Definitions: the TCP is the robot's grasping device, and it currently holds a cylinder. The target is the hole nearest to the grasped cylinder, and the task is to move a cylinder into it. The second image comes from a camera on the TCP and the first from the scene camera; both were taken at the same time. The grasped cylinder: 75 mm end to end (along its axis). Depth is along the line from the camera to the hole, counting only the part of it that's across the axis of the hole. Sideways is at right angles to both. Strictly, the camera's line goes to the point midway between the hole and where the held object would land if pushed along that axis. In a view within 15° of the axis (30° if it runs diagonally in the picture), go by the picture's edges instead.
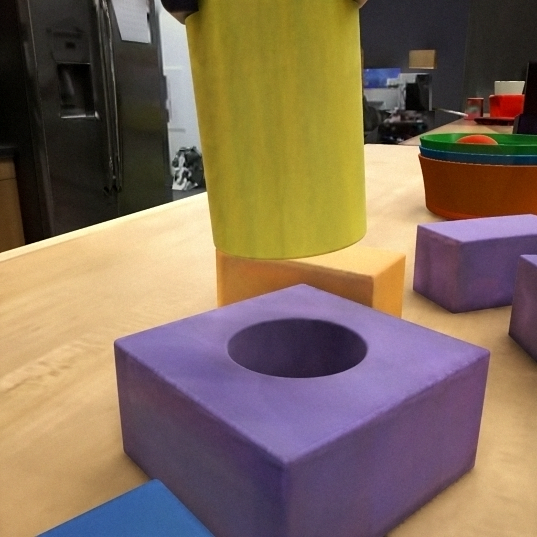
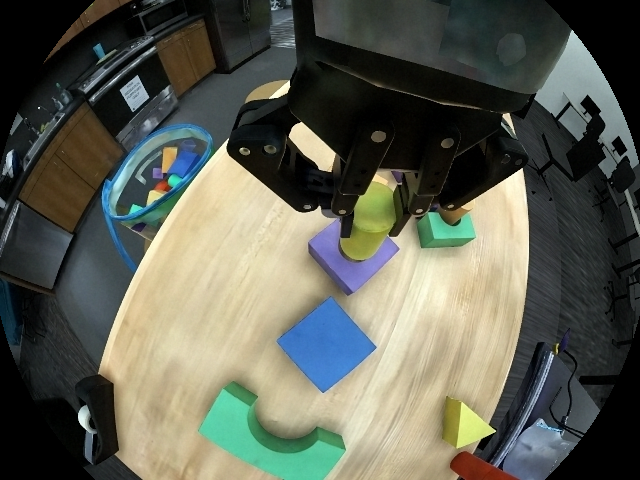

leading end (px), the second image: (359, 241)
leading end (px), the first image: (289, 236)
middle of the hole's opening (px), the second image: (355, 245)
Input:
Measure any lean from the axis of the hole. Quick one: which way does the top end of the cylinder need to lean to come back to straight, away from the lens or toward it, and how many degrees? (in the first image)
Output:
Away from the lens, 2°
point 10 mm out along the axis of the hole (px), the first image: (297, 311)
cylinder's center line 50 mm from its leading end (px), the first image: (271, 19)
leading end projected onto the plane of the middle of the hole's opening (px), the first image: (288, 355)
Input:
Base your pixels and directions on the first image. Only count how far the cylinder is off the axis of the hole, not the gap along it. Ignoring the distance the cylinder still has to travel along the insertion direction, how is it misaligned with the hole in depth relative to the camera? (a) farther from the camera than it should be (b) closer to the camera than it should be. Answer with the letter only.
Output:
b
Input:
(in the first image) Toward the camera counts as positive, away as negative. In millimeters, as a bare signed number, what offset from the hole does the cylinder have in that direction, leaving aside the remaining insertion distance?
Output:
6.8
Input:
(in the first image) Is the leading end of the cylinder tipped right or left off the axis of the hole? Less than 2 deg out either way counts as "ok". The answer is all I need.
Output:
right
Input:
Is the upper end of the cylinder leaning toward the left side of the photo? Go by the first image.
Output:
Yes
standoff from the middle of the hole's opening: 32.9 mm
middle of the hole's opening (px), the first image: (296, 344)
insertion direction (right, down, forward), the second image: [-0.04, 0.35, 0.94]
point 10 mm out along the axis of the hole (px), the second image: (357, 242)
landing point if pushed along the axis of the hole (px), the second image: (353, 251)
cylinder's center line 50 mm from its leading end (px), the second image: (367, 220)
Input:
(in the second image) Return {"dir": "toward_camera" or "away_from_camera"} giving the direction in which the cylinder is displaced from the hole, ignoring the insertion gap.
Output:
{"dir": "toward_camera"}
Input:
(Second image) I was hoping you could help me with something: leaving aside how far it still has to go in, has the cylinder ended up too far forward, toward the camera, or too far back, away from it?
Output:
forward
